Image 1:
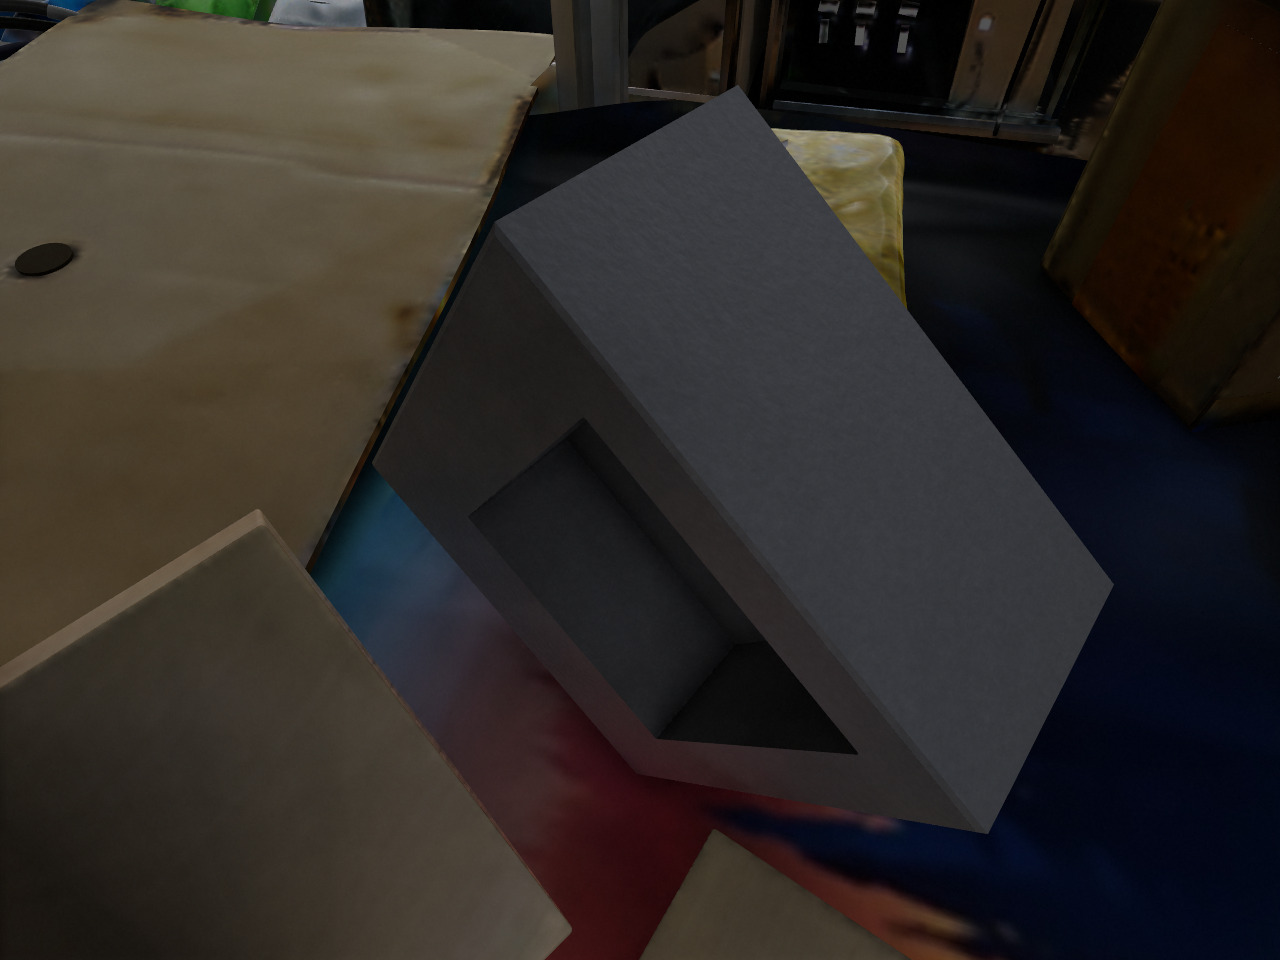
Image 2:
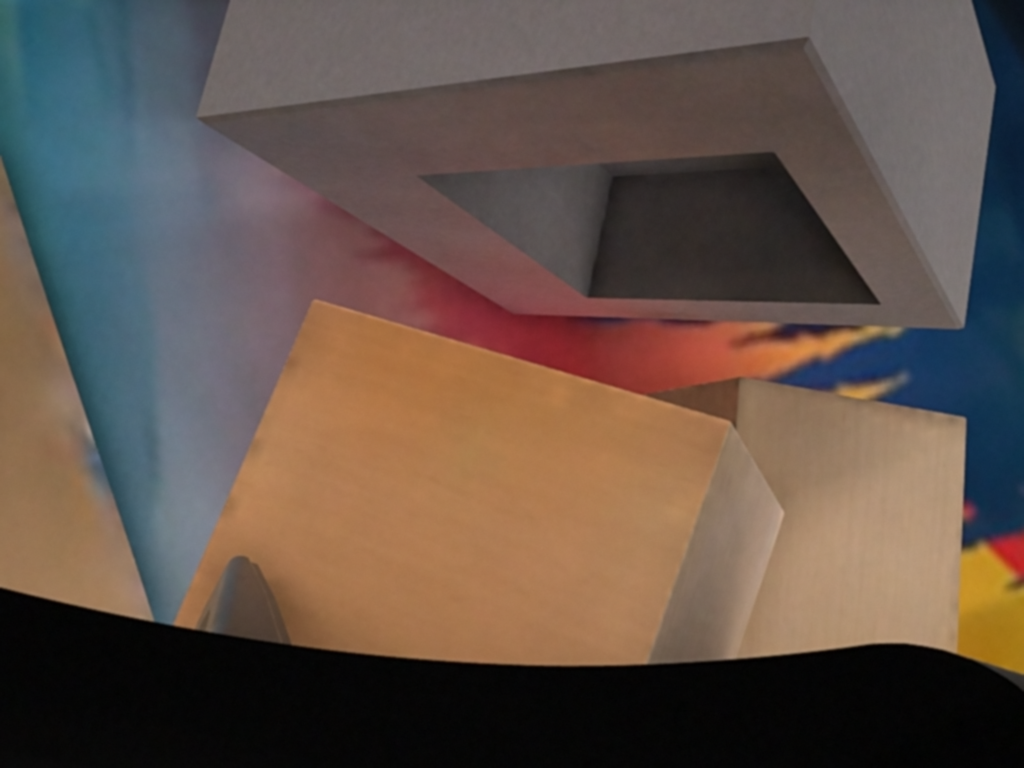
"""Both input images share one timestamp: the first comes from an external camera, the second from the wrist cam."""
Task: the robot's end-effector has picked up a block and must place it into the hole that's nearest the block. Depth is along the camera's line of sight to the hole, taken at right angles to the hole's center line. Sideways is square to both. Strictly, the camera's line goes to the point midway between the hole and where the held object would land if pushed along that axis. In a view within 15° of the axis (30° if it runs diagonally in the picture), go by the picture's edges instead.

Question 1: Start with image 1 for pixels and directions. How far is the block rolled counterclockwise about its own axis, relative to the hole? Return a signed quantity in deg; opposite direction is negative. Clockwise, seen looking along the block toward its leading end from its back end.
-11.6
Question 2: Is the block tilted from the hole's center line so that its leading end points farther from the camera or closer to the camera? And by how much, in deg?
7.4 degrees closer
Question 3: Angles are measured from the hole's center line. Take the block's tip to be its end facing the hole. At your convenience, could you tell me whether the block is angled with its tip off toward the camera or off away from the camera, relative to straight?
Toward
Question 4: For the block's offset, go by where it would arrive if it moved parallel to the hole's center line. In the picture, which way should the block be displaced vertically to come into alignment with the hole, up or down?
Down
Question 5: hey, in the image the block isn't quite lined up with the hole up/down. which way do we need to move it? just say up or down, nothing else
down
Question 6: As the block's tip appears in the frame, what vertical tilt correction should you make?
Tip tilted up
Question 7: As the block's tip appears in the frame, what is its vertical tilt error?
Tip tilted down
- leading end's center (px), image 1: [388, 681]
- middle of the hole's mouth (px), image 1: [627, 614]
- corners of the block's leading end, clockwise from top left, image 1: [258, 507], [454, 765], [575, 931], [263, 522]
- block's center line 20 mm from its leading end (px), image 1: [257, 781]
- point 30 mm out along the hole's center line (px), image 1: [496, 749]
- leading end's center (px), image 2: [570, 414]
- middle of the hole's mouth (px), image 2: [657, 242]
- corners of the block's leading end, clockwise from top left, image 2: [312, 297], [732, 420], [785, 511], [474, 410]
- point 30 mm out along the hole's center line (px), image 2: [624, 411]
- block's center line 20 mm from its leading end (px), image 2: [522, 540]
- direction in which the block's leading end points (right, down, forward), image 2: [0.36, -0.92, 0.16]
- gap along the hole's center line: 35.1 mm
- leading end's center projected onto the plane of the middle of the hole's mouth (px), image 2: [614, 197]
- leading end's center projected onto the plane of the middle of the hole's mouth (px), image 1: [560, 529]
